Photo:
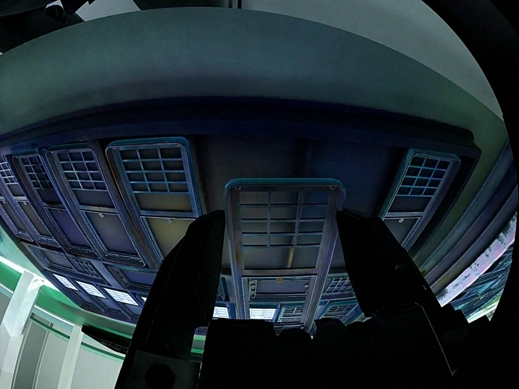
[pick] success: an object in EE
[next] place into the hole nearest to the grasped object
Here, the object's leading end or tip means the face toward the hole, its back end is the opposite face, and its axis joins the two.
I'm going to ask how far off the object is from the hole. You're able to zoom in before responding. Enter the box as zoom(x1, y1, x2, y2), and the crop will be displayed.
zoom(120, 50, 420, 350)
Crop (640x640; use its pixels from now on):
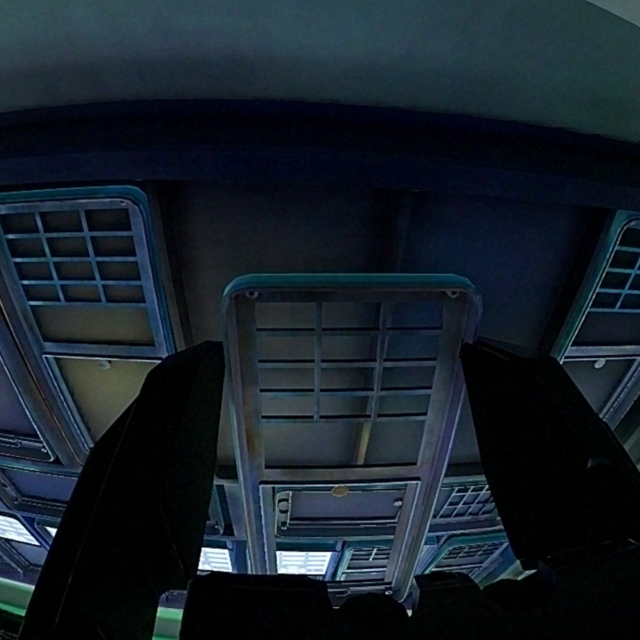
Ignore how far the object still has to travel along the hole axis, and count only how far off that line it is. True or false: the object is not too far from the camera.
False
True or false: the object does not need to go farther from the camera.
True
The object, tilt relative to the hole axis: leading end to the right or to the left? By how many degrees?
0 degrees
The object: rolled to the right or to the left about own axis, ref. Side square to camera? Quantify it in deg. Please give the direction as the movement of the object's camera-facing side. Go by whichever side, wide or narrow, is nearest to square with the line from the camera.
6 degrees right
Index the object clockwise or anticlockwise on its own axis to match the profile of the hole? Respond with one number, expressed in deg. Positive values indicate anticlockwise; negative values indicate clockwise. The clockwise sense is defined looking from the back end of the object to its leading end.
-1
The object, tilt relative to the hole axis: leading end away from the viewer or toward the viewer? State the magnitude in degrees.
13 degrees away
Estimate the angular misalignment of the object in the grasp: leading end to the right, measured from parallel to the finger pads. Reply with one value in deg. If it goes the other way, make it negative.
-1
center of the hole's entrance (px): x=281, y=375
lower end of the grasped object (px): x=340, y=482
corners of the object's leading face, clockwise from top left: x=224, y=271, x=474, y=271, x=401, y=586, x=258, y=590
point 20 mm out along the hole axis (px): x=280, y=425
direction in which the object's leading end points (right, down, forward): [0.00, -0.45, 0.89]
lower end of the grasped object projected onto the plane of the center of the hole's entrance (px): x=333, y=390
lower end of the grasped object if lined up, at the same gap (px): x=280, y=468
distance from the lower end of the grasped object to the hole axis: 18.7 mm
